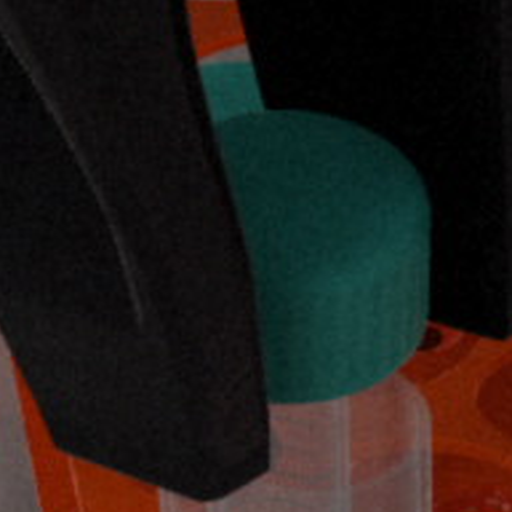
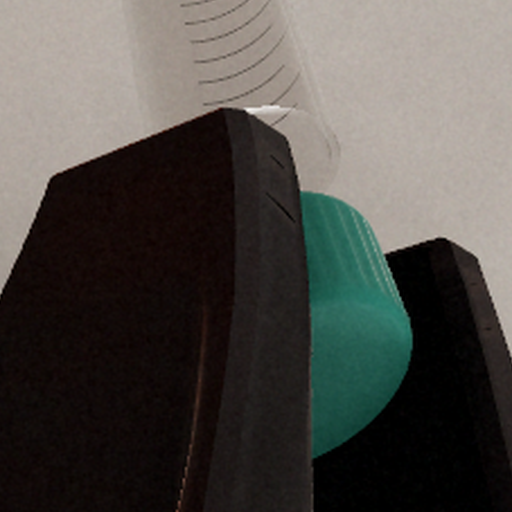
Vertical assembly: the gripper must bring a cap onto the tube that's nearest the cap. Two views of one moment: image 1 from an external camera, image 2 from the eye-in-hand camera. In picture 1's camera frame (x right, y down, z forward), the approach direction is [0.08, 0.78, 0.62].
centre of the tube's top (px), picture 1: (316,423)
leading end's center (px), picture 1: (281,305)
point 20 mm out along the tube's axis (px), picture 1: (307,204)
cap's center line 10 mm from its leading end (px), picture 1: (288,200)
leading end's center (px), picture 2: (258,286)
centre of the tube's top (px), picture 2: (249,174)
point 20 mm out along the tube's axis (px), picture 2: (300,372)
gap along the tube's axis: 1.00 cm
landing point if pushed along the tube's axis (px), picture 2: (235,194)
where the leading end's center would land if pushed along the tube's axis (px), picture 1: (286,412)
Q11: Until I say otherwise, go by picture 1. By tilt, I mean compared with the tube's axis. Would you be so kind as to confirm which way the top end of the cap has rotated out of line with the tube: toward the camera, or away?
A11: Toward
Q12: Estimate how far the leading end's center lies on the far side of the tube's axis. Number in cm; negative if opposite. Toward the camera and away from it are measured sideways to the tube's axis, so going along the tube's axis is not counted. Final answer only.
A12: 0.14
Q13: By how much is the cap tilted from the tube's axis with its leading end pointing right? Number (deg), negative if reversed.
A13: -5
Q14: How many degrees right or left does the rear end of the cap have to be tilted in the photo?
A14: 5° left.
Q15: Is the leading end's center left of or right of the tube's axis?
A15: left
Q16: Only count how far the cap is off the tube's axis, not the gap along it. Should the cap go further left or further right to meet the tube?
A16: right
